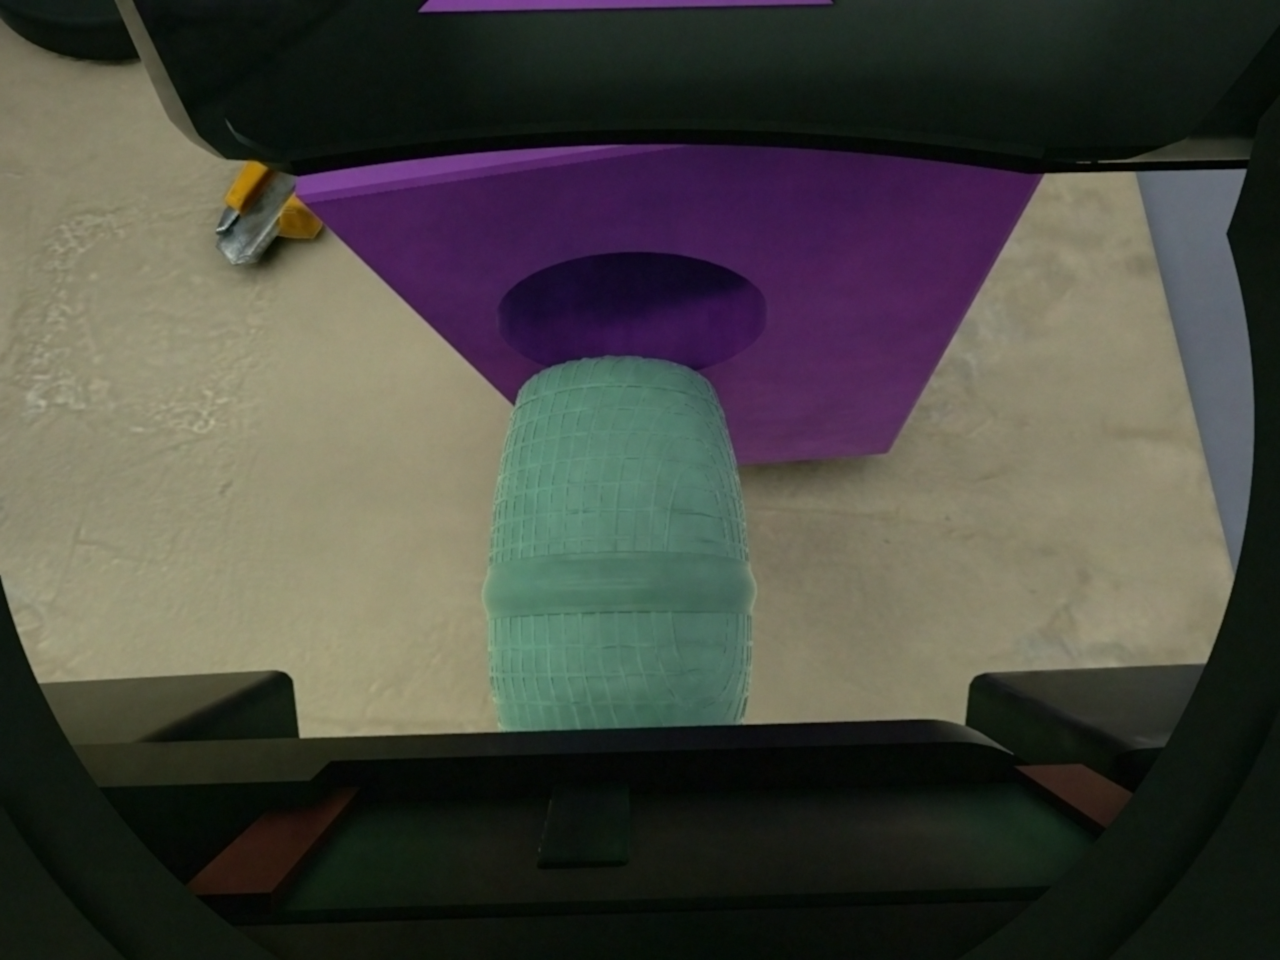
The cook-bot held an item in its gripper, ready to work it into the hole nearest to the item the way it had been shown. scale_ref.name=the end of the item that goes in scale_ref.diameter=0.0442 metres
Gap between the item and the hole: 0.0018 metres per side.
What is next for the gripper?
Shift the item 3.0 mm to the right and 6.2 mm nearer to the camera. Then push it straight in.

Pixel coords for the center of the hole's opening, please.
(632, 327)

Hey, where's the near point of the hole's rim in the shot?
(633, 251)

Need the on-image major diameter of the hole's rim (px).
272

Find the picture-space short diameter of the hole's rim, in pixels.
128

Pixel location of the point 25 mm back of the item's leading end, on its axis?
(619, 520)

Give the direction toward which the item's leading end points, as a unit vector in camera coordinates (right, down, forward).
[-0.02, -0.97, 0.24]

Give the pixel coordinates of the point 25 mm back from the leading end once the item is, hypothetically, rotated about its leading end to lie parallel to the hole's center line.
(619, 519)

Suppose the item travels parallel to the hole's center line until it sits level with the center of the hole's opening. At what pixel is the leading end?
(616, 342)
